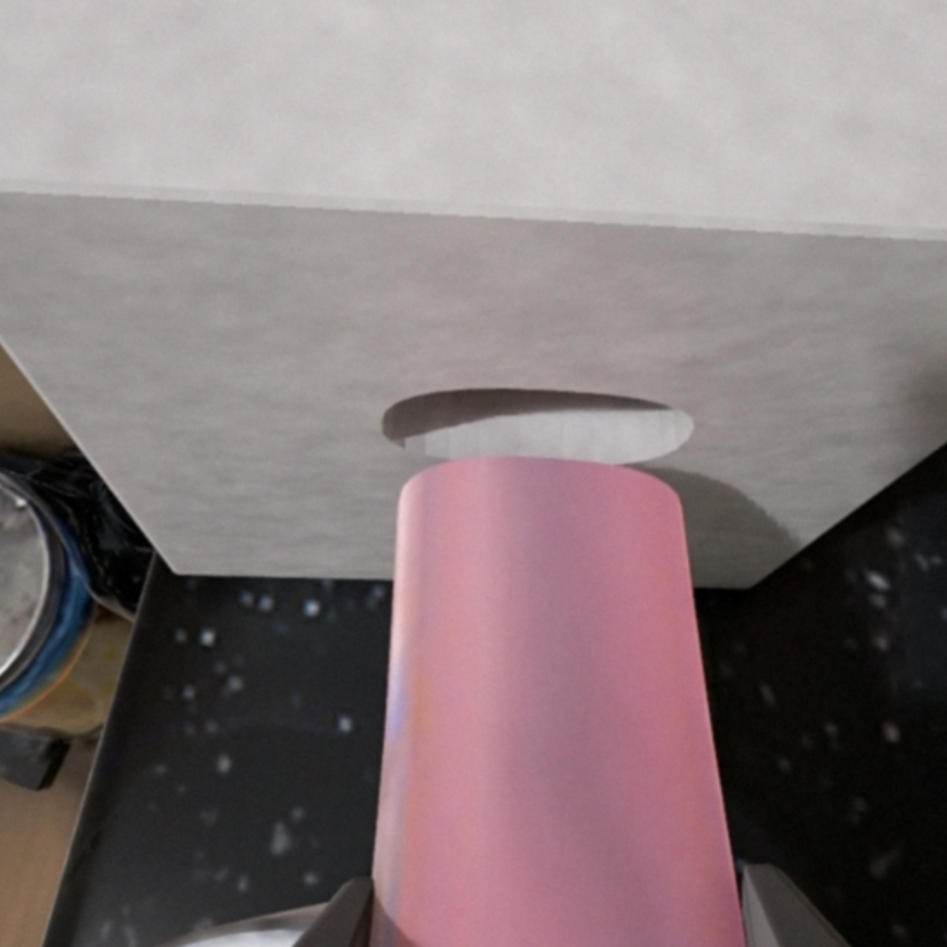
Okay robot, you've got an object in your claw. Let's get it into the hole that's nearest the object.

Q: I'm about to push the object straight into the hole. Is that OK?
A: Not yet. Tilt the object's rear end 17.3° away from the camera, pivoting on its leading end. Then push it straight in.
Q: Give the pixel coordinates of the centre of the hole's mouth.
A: [537, 430]
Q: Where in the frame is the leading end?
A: [539, 512]
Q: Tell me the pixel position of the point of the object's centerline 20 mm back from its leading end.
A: [545, 672]
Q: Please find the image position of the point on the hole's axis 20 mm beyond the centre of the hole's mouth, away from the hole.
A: [538, 594]
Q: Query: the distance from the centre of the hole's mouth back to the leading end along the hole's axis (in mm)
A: 10
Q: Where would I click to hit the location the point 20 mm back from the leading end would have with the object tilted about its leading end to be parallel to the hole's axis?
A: [541, 689]
